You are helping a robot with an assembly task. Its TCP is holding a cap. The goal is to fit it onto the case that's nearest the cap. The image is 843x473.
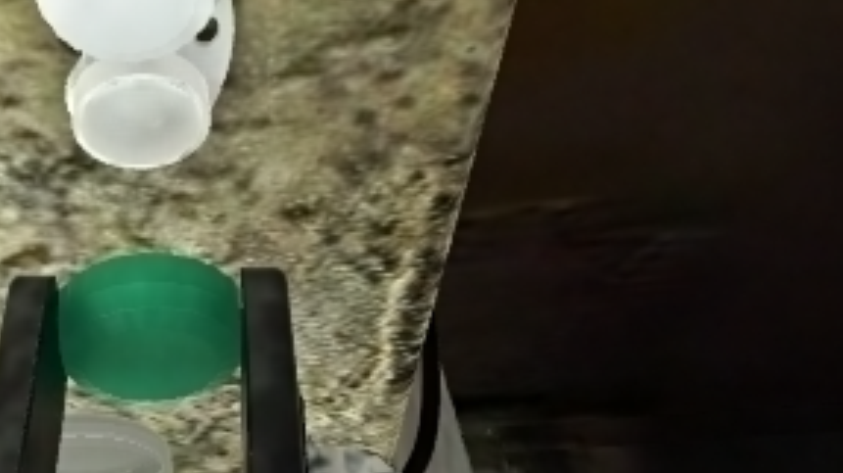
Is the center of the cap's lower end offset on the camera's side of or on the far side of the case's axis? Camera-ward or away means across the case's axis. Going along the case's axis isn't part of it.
far side
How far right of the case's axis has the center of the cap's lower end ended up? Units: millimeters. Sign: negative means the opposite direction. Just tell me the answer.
0.2
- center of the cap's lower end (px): [149, 310]
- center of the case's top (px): [141, 125]
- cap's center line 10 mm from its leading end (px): [151, 365]
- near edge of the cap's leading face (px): [147, 250]
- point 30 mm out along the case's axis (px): [146, 255]
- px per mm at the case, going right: 5.2
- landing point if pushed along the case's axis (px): [142, 140]
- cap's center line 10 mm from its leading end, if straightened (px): [151, 366]
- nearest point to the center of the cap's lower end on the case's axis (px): [147, 295]
